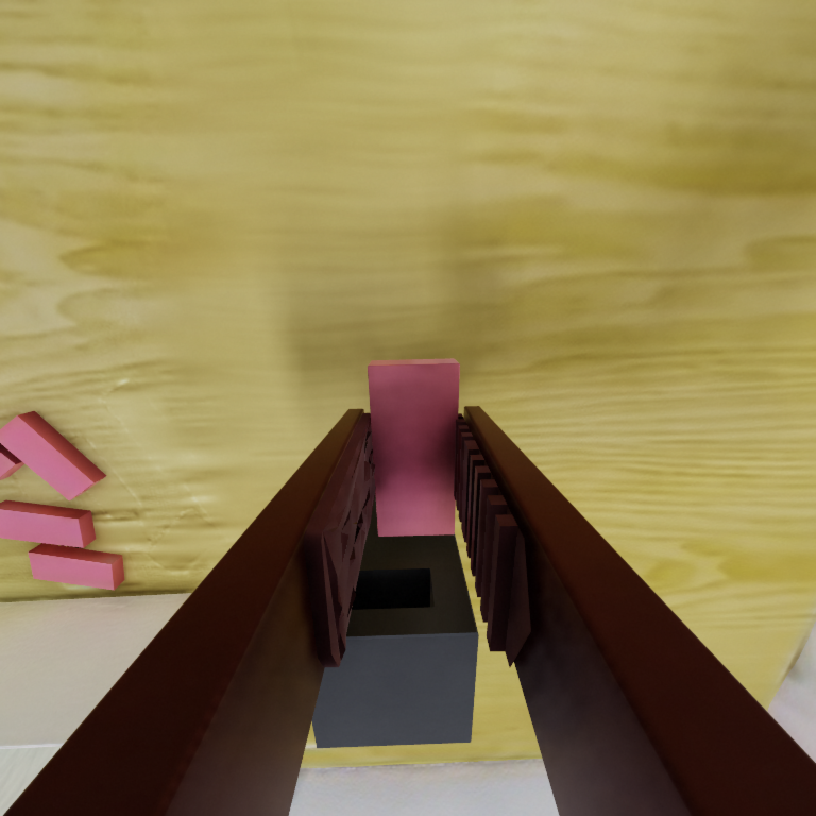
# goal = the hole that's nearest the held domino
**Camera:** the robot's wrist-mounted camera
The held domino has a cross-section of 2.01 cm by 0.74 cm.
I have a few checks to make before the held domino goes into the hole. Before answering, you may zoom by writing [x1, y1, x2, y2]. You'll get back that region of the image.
[170, 260, 610, 700]
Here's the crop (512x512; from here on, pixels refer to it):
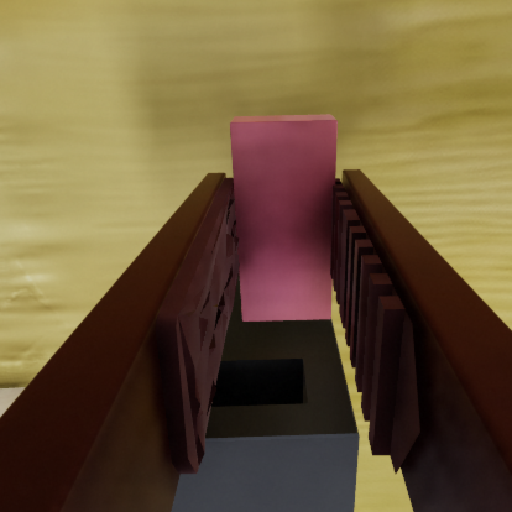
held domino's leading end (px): [286, 309]
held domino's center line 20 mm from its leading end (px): [285, 233]
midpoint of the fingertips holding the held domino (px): [284, 220]
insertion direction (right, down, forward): [0.02, 0.95, 0.31]
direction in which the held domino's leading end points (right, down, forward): [0.02, 0.95, 0.31]
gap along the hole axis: 14.5 mm
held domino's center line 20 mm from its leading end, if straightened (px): [285, 233]
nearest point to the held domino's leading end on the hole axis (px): [249, 330]

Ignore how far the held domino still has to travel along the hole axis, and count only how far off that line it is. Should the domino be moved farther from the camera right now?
No

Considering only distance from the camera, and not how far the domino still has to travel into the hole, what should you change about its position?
Move it closer to the camera

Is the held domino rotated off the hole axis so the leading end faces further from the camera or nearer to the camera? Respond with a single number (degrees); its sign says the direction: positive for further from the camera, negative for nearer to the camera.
+0.1

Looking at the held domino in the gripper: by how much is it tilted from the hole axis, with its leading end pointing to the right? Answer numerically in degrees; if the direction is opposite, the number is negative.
0.0
